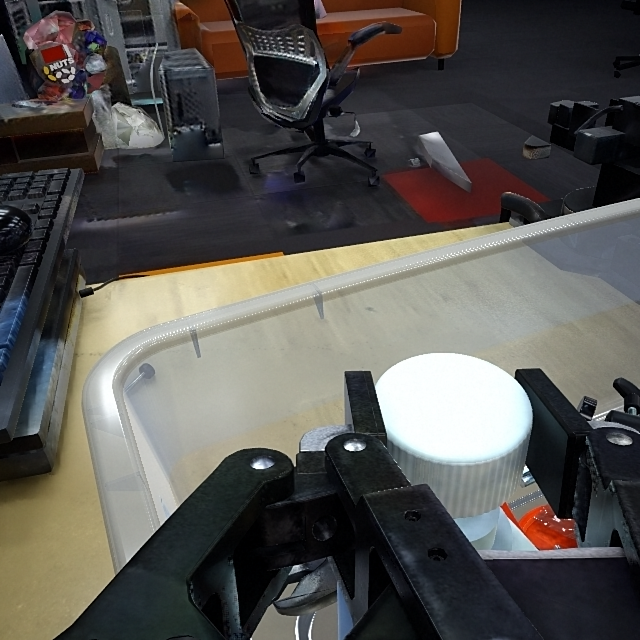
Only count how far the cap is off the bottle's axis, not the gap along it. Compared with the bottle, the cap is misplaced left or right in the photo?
Left
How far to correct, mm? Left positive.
-3.2 mm
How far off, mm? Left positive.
3.2 mm
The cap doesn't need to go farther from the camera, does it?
Yes, it does.
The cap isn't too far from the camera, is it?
No, it isn't.
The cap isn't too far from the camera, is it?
No, it isn't.
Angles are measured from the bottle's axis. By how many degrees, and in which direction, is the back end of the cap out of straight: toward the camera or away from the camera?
3°, toward the camera
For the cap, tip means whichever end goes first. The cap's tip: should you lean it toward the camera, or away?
toward
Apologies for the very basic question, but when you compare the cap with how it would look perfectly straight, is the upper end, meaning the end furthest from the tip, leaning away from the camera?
No
